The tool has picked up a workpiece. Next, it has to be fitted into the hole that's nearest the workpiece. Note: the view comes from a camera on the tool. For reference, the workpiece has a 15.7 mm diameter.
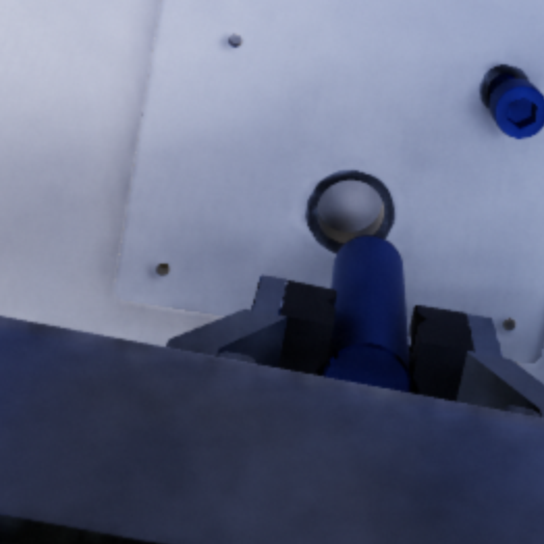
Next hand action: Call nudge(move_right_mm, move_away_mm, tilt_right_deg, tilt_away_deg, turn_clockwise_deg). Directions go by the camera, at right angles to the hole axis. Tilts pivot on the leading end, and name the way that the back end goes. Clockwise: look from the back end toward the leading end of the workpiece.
nudge(-2.6, -2.3, 4, 2, 0)
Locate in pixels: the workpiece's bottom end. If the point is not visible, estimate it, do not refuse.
(368, 267)
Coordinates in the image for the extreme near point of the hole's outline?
(346, 180)
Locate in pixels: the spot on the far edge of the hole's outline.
(354, 244)
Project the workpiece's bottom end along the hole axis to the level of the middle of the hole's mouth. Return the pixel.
(361, 220)
